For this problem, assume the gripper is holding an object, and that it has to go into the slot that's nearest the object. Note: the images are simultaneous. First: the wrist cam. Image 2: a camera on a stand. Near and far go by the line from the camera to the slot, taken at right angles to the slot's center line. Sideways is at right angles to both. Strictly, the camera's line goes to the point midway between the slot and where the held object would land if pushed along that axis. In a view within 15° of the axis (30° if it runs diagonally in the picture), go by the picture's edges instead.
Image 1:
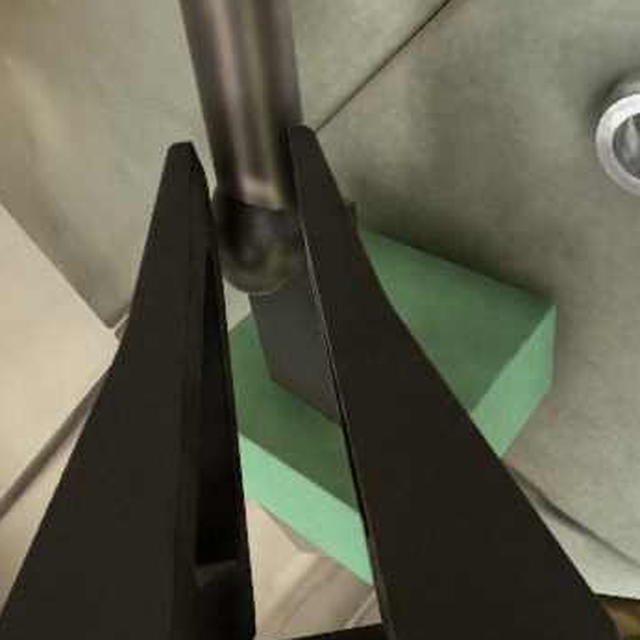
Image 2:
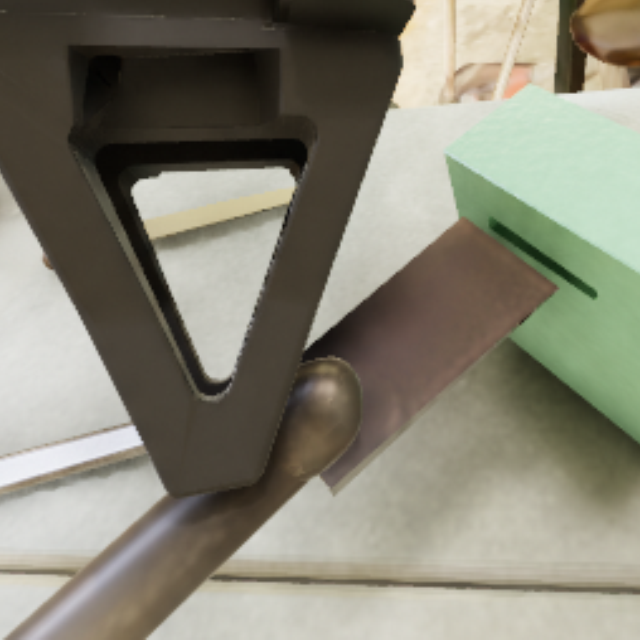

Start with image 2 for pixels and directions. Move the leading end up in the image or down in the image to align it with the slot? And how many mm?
Down, 6 mm
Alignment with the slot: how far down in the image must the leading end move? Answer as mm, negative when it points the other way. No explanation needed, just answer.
6
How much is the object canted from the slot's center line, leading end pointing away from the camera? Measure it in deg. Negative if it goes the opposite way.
-3
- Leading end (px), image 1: [321, 410]
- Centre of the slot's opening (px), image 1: [323, 405]
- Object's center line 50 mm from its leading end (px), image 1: [290, 233]
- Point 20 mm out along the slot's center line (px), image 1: [308, 347]
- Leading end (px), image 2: [508, 250]
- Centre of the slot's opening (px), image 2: [539, 255]
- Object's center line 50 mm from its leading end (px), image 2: [336, 408]
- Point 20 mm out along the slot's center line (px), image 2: [480, 311]
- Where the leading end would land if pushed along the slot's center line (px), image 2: [524, 235]
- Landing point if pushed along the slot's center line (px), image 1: [325, 425]
